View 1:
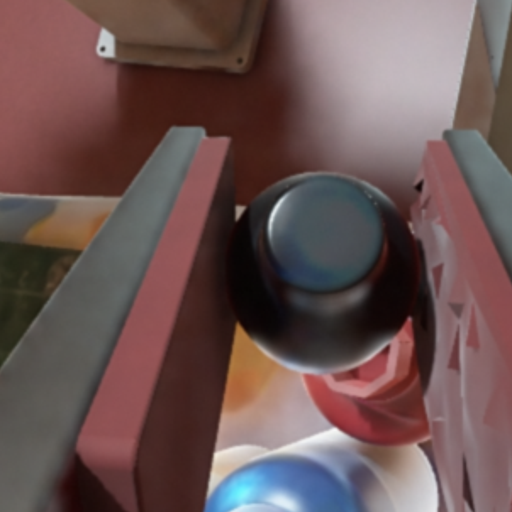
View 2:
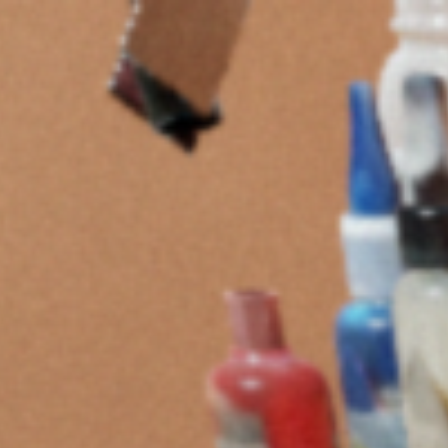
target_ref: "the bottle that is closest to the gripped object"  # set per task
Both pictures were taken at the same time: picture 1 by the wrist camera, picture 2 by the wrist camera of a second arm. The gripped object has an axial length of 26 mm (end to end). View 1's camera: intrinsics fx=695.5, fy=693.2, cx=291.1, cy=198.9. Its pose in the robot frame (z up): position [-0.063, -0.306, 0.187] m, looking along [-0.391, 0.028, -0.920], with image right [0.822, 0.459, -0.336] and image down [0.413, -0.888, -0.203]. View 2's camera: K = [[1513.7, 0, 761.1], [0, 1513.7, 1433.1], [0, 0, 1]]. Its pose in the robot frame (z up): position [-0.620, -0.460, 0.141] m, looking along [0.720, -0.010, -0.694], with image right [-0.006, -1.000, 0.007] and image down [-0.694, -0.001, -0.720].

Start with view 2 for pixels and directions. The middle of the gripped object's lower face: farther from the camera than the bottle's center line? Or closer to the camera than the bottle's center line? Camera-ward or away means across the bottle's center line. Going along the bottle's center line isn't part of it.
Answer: Farther
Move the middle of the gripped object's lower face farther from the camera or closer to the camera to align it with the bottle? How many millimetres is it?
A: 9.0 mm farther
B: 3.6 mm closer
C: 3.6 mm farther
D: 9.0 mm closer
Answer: B
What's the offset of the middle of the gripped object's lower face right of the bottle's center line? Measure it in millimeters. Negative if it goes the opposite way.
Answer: -8.0
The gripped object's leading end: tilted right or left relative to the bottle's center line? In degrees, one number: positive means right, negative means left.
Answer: +8
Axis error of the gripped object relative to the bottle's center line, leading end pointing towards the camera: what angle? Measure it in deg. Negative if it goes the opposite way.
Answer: +17
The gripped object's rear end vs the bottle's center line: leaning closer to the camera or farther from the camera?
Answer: Farther
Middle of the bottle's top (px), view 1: [355, 351]
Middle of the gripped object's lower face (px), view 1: [319, 288]
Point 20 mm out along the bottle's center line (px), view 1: [317, 350]
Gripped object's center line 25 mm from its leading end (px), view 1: [323, 241]
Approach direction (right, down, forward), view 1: [0.34, 0.20, 0.92]
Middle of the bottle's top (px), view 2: [250, 294]
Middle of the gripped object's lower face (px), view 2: [188, 124]
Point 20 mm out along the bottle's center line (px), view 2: [234, 203]
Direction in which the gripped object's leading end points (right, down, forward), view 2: [0.20, 0.85, 0.49]
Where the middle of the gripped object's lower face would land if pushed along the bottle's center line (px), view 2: [221, 293]
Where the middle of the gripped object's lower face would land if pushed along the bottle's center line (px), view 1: [386, 307]
